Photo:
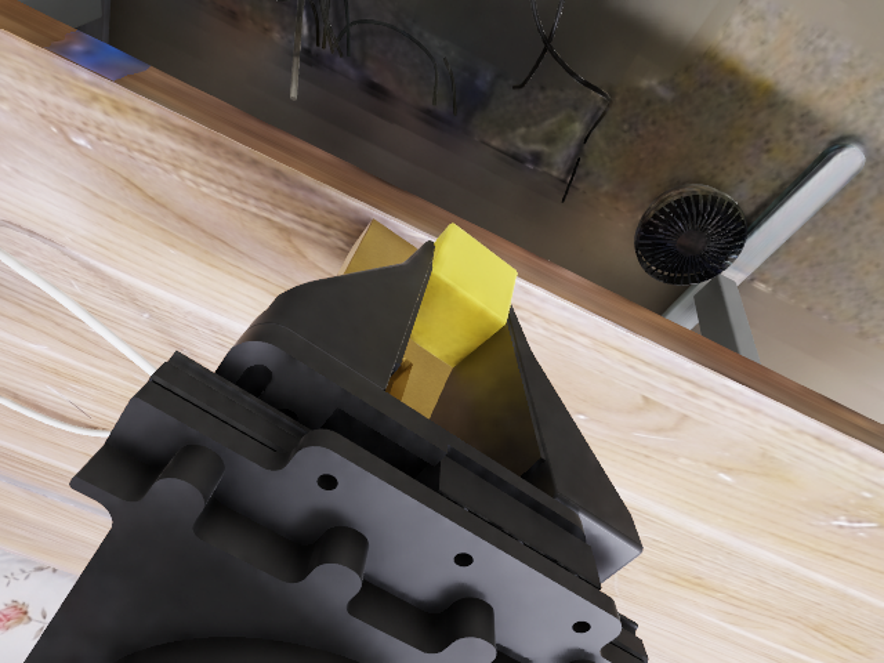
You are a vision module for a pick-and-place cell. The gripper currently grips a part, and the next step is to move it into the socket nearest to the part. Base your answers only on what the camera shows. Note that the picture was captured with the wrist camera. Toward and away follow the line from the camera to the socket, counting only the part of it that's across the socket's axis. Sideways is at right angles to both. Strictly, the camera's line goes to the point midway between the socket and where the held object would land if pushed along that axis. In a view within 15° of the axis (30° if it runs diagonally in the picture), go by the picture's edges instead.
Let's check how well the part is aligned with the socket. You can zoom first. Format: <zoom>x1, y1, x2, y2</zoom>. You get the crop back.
<zoom>250, 180, 570, 500</zoom>
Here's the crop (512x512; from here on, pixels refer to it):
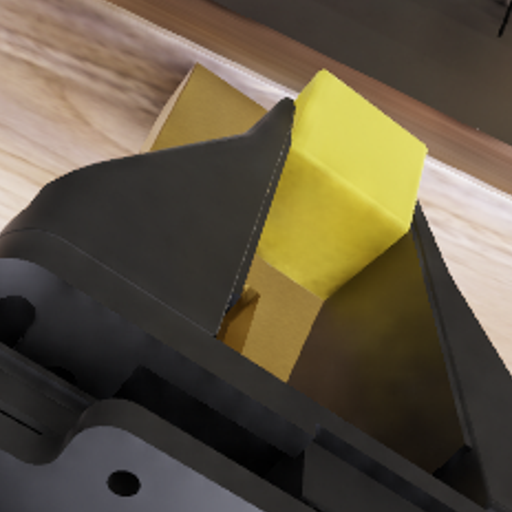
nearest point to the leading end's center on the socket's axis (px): [300, 205]
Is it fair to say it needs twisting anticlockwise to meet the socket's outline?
Yes
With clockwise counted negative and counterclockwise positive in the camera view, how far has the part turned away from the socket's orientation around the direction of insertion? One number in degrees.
-3°
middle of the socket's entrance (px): [198, 306]
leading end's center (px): [286, 223]
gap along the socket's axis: 40.4 mm
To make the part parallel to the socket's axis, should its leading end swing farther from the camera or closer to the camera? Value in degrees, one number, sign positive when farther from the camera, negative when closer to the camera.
1
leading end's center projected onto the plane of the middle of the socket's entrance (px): [183, 324]
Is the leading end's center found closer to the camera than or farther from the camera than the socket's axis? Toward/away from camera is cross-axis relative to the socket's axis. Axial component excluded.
closer
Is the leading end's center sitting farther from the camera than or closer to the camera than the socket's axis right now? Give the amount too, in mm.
closer, 6.6 mm
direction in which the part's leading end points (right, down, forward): [-0.56, 0.53, 0.64]
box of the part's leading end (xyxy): [212, 148, 350, 304]
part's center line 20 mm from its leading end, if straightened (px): [351, 160]
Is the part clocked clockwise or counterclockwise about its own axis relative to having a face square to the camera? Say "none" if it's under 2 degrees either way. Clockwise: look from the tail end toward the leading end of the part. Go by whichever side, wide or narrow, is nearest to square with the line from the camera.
counterclockwise
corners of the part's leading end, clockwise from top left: [251, 148], [350, 219], [324, 304], [212, 228]
